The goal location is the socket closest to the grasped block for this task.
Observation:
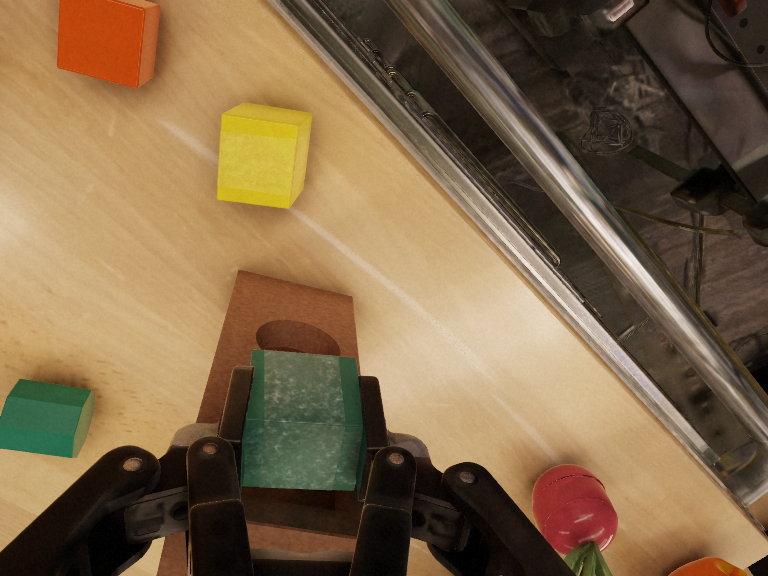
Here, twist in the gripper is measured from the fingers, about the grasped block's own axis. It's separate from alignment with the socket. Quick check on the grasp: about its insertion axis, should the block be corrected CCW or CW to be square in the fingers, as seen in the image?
CW
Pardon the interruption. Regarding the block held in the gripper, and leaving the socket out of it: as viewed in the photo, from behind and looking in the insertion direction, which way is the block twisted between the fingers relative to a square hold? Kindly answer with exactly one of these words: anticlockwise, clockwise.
anticlockwise
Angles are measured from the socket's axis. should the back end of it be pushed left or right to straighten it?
right
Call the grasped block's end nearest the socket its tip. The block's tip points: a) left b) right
b
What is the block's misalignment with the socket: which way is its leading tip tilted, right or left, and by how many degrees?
Right, 8 degrees
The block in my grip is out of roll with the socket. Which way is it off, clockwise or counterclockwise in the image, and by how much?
Counterclockwise, by 2°.
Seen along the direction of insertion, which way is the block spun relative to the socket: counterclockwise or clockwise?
It's spun counterclockwise.
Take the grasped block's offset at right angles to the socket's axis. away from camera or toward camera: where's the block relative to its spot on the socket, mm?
toward camera, 2 mm
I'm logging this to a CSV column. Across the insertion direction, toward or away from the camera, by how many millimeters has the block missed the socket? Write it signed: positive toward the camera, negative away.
2
